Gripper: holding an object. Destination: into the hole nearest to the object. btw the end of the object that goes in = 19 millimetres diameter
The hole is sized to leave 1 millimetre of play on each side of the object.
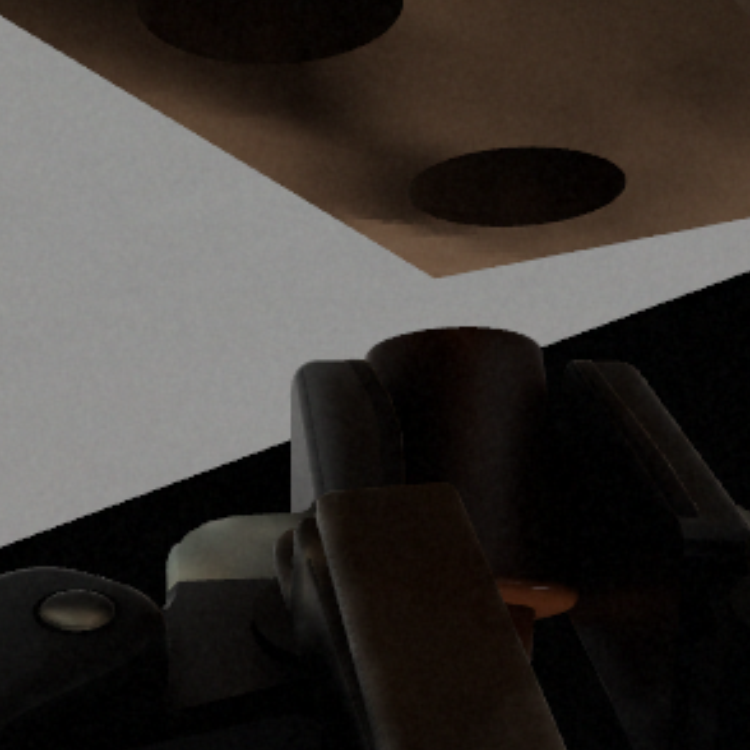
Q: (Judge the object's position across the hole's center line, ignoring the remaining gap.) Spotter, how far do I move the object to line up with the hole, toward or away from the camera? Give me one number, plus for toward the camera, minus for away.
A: +2 mm
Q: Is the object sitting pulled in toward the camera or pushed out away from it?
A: Pushed out away from the camera, 2 mm.
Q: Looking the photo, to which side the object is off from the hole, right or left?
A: Left
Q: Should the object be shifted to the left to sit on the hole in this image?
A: No
